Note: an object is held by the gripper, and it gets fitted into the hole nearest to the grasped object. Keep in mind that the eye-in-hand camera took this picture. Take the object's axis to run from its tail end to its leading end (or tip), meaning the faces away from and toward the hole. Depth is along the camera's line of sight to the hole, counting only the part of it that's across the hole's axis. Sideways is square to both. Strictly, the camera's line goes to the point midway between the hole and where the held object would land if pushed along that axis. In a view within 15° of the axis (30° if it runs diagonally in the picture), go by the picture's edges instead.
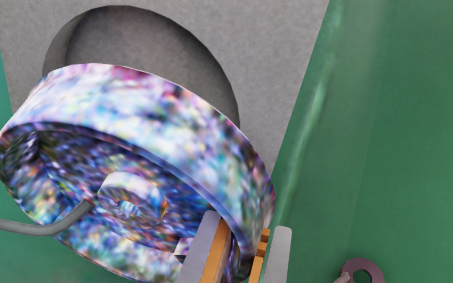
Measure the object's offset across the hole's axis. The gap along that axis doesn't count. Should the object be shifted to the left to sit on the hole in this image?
Yes

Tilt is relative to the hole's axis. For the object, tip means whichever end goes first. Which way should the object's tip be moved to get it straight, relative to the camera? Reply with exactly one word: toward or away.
away

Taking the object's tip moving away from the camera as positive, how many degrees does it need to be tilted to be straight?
14°

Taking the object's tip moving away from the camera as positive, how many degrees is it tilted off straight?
-14°

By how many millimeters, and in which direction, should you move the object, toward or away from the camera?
17 mm away from the camera

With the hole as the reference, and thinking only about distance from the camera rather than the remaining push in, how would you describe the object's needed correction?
Further from the camera

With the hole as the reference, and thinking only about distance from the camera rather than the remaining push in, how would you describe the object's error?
Closer to the camera than the target
